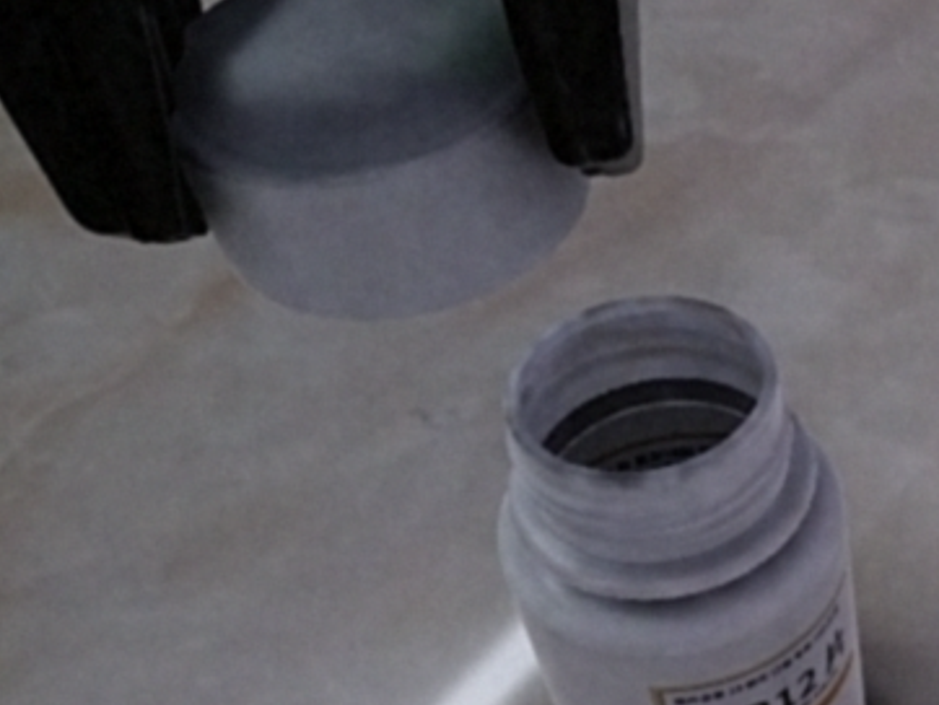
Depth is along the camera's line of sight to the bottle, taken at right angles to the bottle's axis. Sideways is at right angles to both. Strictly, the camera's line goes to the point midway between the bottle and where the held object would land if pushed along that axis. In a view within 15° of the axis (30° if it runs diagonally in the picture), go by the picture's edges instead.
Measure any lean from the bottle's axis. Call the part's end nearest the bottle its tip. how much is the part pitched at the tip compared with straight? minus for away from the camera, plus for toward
-3°
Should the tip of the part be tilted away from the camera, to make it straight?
No
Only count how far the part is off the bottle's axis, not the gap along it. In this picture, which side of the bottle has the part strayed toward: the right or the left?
It has strayed toward the left.
